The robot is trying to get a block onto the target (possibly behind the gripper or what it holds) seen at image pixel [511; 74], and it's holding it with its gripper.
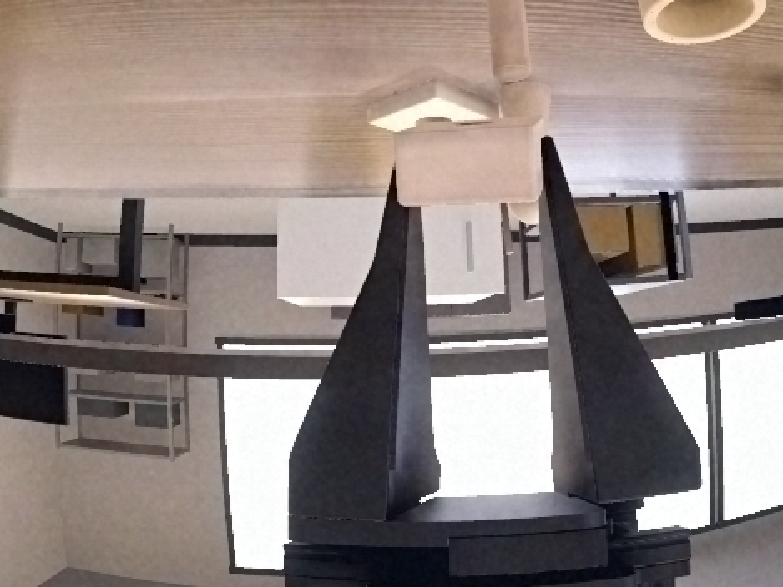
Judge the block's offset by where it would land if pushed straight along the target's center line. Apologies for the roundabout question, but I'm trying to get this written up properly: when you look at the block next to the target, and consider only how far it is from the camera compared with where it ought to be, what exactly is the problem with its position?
It's too far from the camera
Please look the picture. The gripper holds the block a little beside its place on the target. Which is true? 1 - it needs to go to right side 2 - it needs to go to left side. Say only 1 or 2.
1
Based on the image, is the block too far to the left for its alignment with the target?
Yes
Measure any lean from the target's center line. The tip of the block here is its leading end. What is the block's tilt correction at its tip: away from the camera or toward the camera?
The tip needs 23° away from the camera.
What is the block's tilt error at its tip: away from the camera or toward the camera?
The tip is off by 23° toward the camera.
